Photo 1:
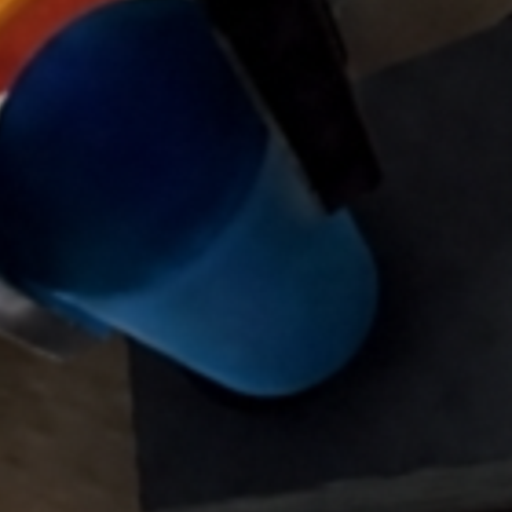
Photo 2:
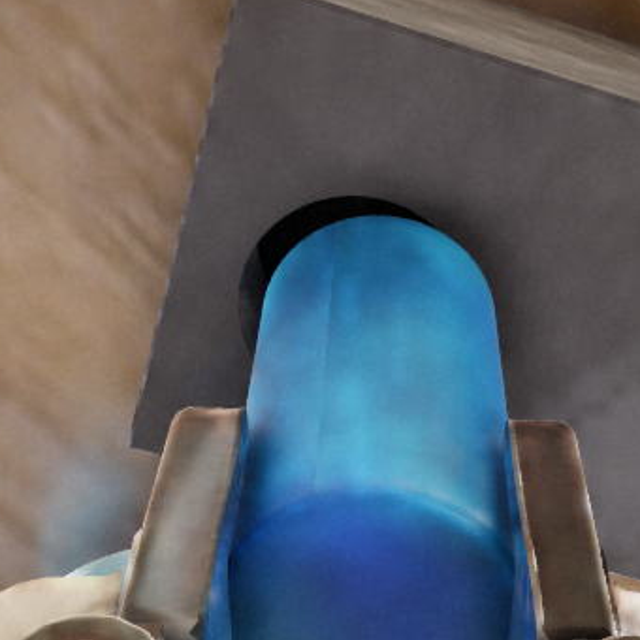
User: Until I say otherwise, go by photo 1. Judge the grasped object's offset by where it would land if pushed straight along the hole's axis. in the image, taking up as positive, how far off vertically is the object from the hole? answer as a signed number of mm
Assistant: +0.9 mm
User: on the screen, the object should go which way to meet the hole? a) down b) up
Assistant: a
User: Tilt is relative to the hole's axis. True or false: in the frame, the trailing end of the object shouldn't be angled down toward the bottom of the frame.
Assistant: True
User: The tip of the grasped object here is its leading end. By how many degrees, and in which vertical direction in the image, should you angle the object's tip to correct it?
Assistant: 6° down
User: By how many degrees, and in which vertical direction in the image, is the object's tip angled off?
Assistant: 6° up
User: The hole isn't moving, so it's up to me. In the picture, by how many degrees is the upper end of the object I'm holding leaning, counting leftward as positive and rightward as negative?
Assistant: -2°
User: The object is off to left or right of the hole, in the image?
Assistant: Right
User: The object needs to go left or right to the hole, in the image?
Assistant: Left
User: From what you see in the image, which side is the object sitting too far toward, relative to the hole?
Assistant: The right
